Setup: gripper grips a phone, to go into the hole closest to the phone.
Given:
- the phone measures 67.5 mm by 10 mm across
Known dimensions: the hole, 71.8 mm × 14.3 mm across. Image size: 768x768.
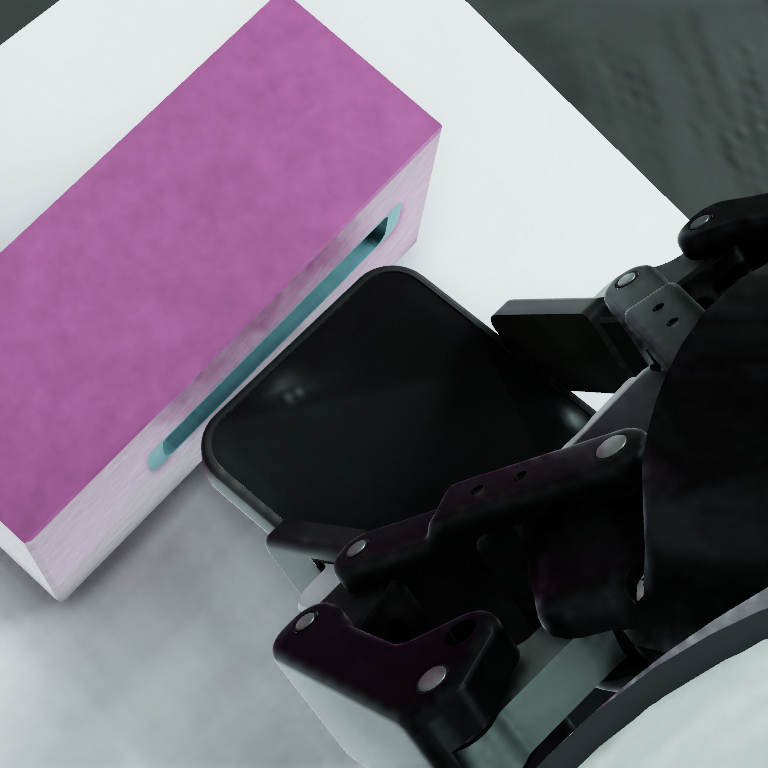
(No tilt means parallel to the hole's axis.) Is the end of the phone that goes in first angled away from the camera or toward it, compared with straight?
away
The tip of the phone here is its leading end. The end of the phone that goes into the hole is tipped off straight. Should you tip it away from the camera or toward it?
toward
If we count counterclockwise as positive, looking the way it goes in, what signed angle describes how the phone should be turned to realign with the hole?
7.4°
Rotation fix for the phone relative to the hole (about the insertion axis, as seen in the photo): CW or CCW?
CCW
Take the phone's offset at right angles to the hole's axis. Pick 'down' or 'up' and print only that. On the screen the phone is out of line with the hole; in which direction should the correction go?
up
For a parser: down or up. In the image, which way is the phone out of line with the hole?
down
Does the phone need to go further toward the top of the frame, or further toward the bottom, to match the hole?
Further toward the top
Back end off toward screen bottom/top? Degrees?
Toward screen top, 2.3°
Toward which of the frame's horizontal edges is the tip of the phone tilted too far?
Toward the bottom edge
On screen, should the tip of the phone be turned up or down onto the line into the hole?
up
